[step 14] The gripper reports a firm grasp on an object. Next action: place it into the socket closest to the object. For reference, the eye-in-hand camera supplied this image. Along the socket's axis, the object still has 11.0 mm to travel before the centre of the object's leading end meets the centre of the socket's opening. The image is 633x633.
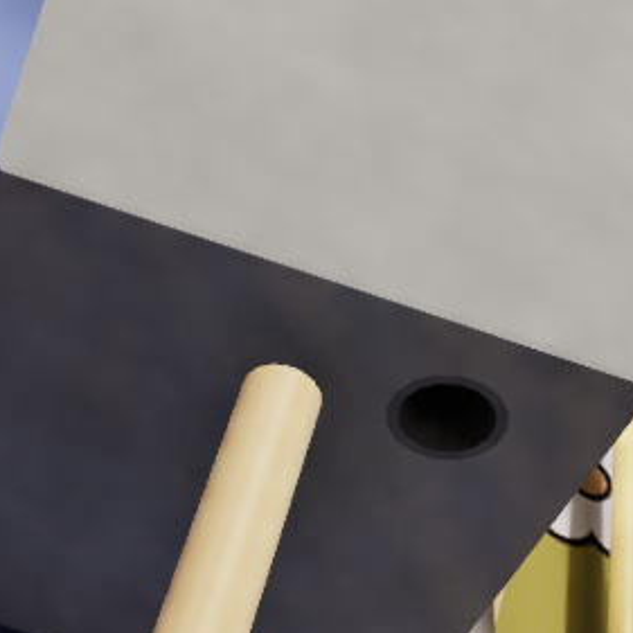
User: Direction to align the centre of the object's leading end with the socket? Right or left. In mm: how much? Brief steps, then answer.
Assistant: Leading end at (284,385), socket at (446,418)
Gap along the axis ≈ 11.0 mm
Pushed straight in, it lands at (304,273)
Its miss has a component of 161.2 px left
Scale that way ≈ 14.02 px/mm
Offset = 161.2 / 14.02 = 11.5 mm
So: 11.5 mm right

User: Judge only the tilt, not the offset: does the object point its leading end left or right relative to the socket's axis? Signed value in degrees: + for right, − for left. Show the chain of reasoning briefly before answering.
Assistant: Leading end at (284,385)
10 mm back along its center line: (248,494)
If it were straight, that would be at (264,497)
The difference has a component of 17.2 px left
At about 15.65 px/mm, that's 17.2 / 15.65 = 1.1 mm
Its back end leans asin(1.1 / 10) = 6° that way, so its leading end points right
So: 6

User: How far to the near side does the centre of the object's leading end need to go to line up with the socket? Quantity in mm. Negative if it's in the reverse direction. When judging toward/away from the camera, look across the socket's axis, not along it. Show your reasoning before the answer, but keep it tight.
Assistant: Leading end at (284,385), socket at (446,418)
Gap along the axis ≈ 11.0 mm
Pushed straight in, it lands at (304,273)
Its miss has a component of 128.4 px to the near side
Scale that way ≈ 10.12 px/mm
Offset = 128.4 / 10.12 = 12.7 mm
So: -12.7
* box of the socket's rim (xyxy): [398, 383, 496, 451]
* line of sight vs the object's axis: 46°
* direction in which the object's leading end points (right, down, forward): [0.31, -0.79, 0.53]
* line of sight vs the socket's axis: 46°
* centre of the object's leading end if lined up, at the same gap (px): (434,530)
